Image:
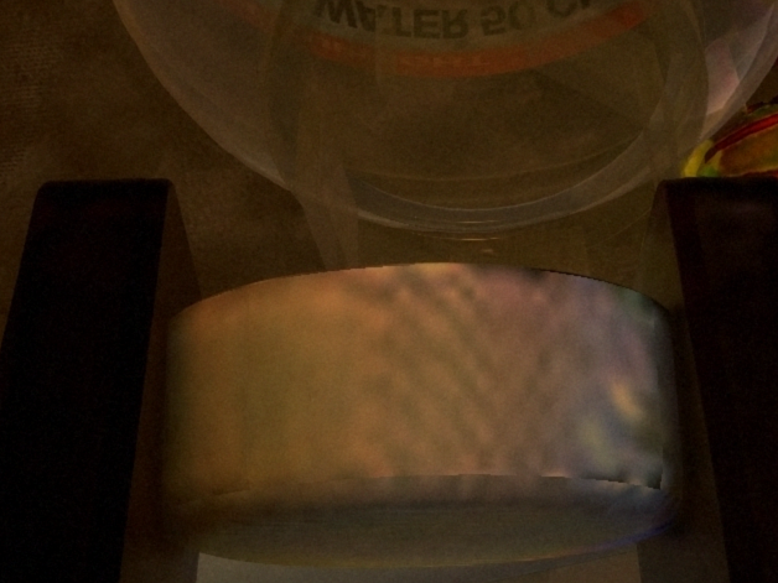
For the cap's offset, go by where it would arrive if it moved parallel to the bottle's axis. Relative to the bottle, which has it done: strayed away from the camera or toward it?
away

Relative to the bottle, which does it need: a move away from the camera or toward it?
toward

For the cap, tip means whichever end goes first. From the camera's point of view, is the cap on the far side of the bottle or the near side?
The far side

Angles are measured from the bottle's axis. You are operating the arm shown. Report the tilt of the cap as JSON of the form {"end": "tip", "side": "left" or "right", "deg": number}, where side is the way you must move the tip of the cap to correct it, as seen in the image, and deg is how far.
{"end": "tip", "side": "left", "deg": 2}

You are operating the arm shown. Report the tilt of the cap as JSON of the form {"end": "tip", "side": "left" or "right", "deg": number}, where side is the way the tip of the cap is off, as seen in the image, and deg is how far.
{"end": "tip", "side": "right", "deg": 2}

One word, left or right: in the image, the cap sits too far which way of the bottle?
left

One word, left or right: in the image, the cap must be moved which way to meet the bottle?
right

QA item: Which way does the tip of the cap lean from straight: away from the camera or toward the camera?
The tip leans 26° toward the camera.
